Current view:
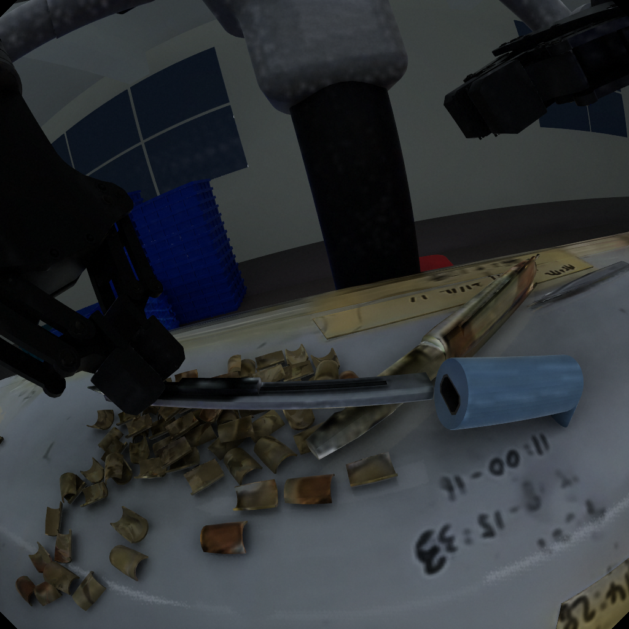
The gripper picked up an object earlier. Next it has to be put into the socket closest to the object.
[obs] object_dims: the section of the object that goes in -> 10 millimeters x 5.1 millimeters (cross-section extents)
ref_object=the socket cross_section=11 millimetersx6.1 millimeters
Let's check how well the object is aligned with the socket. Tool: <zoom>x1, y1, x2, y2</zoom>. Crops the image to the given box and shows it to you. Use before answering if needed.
<zoom>310, 330, 510, 530</zoom>
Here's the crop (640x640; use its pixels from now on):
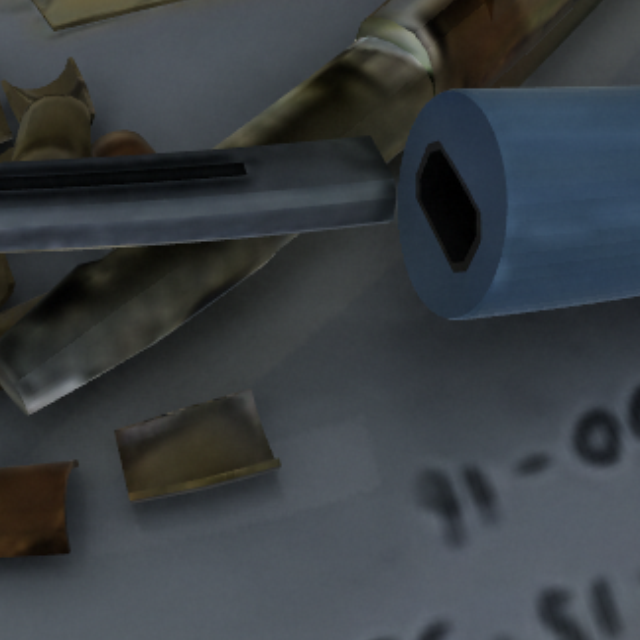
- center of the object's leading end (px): [379, 178]
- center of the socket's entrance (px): [446, 204]
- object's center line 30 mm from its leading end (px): [61, 204]
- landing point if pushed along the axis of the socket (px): [404, 177]
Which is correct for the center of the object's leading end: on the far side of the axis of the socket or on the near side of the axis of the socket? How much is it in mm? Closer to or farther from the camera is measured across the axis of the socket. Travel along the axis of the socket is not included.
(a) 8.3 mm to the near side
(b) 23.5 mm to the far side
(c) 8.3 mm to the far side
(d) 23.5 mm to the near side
c
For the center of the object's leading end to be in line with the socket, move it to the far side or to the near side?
near side
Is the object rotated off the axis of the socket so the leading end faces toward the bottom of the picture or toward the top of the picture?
up
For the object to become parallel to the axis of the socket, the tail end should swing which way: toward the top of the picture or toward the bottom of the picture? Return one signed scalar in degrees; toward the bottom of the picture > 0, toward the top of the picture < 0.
-4
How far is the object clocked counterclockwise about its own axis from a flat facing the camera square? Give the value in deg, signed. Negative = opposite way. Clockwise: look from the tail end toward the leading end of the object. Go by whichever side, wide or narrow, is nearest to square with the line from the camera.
-35
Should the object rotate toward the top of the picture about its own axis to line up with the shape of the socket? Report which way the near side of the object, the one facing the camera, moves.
no
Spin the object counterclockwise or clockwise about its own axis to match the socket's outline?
clockwise
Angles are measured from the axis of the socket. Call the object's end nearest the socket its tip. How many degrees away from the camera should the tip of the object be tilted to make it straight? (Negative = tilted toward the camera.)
8°
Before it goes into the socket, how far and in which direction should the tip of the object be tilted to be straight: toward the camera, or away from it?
8° away from the camera
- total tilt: 9°
